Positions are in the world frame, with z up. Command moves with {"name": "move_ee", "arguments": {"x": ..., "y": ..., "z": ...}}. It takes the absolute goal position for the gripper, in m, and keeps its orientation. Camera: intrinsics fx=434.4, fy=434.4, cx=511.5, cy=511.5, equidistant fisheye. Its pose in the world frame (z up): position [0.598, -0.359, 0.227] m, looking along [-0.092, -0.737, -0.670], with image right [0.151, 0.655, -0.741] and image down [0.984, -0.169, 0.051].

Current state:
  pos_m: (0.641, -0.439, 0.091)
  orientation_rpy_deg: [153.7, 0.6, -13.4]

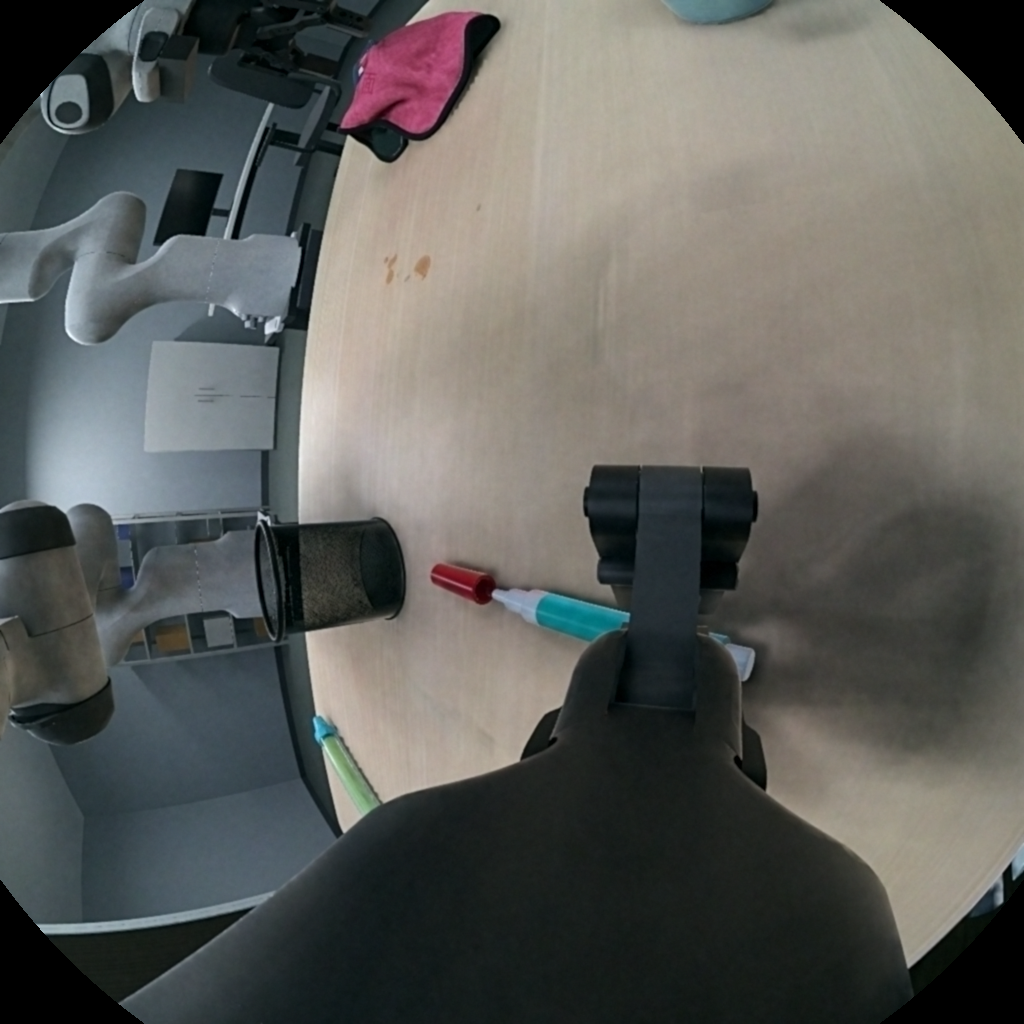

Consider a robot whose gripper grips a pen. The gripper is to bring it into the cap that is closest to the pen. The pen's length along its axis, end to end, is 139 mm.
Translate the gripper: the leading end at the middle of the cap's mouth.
{"name": "move_ee", "arguments": {"x": 0.640, "y": -0.439, "z": 0.093}}

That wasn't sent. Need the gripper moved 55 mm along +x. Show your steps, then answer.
Now at (0.641, -0.439, 0.091)
Move by (0.055, 0.000, 0.000)
x: 0.641 + 0.055 = 0.696
y: -0.439 + 0.000 = -0.439
z: 0.091 + 0.000 = 0.091
Answer: {"name": "move_ee", "arguments": {"x": 0.696, "y": -0.439, "z": 0.091}}
